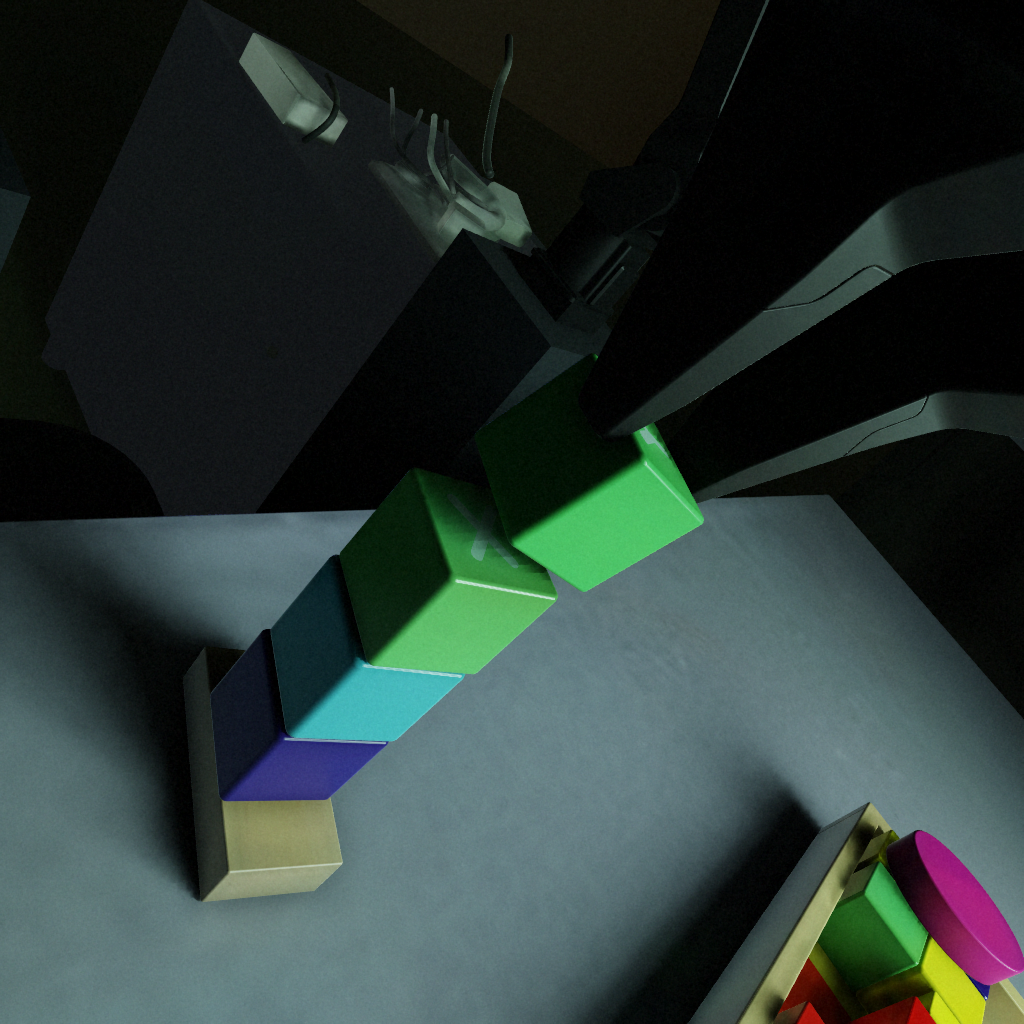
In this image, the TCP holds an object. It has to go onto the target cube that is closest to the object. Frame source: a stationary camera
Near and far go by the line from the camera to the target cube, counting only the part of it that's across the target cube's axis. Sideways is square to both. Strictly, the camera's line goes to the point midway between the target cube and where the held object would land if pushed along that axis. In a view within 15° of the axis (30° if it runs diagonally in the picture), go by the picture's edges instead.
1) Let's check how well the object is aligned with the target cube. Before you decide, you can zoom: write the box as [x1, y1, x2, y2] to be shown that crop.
[400, 360, 790, 750]
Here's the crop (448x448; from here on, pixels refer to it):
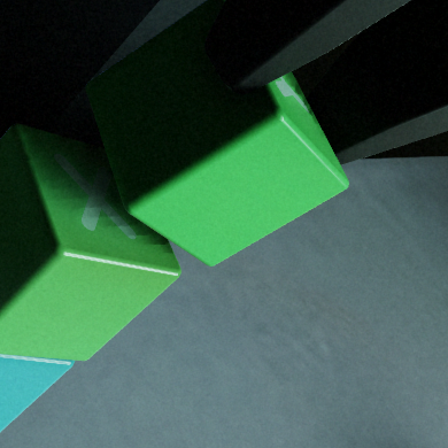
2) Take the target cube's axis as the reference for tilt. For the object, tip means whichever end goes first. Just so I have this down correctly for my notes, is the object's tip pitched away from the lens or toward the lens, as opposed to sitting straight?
Toward
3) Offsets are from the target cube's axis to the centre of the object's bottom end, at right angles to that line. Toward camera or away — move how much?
6.0 mm toward the camera.
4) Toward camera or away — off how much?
6.0 mm away from the camera.
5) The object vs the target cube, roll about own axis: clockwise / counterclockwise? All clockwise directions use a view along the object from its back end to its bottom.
clockwise
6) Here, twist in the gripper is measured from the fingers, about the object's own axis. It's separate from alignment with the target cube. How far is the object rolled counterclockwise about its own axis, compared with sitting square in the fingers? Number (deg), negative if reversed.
-3
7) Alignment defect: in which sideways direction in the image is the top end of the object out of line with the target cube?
Right
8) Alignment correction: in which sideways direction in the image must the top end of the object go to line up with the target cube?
Left
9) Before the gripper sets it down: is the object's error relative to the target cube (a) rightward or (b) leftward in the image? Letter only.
a
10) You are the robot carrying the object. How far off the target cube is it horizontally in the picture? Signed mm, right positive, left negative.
+3.5 mm
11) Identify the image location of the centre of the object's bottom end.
(147, 177)
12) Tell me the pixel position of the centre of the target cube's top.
(100, 197)
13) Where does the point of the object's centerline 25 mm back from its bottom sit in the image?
(266, 102)
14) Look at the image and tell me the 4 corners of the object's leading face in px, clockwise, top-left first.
(80, 81), (165, 150), (211, 271), (123, 213)
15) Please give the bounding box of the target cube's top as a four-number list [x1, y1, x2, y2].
[11, 117, 187, 275]
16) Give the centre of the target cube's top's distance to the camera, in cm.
16.1 cm
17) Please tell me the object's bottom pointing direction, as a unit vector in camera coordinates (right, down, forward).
[-0.80, 0.51, 0.31]
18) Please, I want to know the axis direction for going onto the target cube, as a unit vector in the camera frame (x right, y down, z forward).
[-0.61, 0.63, 0.47]
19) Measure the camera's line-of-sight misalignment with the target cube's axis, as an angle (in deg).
60°
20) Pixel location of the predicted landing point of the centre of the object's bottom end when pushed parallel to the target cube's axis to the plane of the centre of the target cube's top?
(126, 198)
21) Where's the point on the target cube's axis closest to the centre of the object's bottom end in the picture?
(121, 175)
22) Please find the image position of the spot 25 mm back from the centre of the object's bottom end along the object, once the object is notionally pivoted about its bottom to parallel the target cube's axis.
(241, 82)
